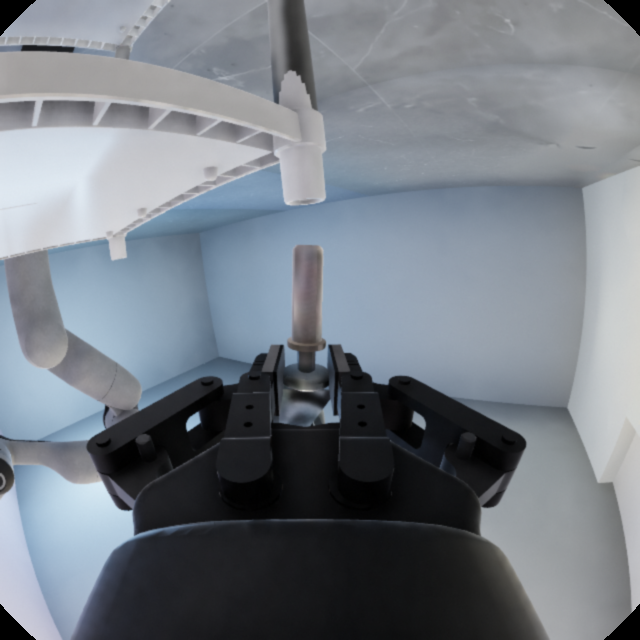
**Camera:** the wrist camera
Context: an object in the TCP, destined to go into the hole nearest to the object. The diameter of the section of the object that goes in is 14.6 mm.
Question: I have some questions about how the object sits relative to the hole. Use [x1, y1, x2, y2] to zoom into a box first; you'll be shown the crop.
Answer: [180, 170, 410, 400]
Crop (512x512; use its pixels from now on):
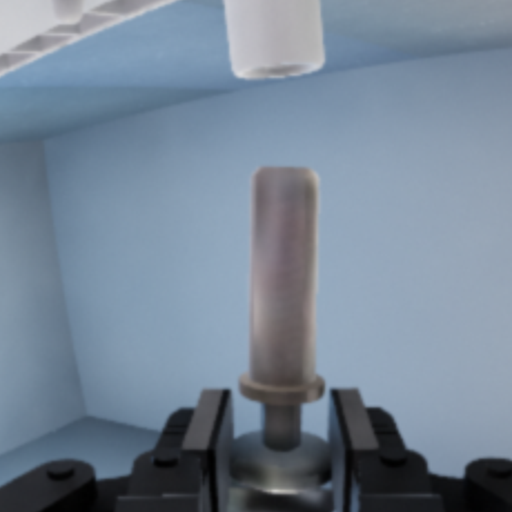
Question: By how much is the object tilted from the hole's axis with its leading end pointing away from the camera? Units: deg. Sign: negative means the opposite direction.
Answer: +0.9
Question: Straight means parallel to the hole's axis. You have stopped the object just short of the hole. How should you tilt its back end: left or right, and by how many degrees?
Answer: Right, 7.8°
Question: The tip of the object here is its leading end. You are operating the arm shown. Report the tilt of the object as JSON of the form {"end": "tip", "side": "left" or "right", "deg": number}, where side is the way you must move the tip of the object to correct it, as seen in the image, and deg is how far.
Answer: {"end": "tip", "side": "left", "deg": 7.8}
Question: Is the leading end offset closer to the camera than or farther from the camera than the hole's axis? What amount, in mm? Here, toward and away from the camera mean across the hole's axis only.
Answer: Hard to tell from this view: somewhere between 12 mm closer and 2 mm farther. I'd look again from closer, or from another side.
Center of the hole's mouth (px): [278, 70]
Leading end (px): [285, 167]
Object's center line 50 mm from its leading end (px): [278, 393]
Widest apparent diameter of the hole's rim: 70 px
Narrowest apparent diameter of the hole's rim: 11 px
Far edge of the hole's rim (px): [279, 75]
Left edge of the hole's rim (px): [243, 74]
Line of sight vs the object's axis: 88.6°
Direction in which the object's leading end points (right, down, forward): [0.04, -0.97, -0.23]
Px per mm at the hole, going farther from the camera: 0.7
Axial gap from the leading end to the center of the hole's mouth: 22 mm
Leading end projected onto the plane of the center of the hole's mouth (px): [275, 68]
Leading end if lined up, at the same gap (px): [288, 167]
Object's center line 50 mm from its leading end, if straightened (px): [308, 391]
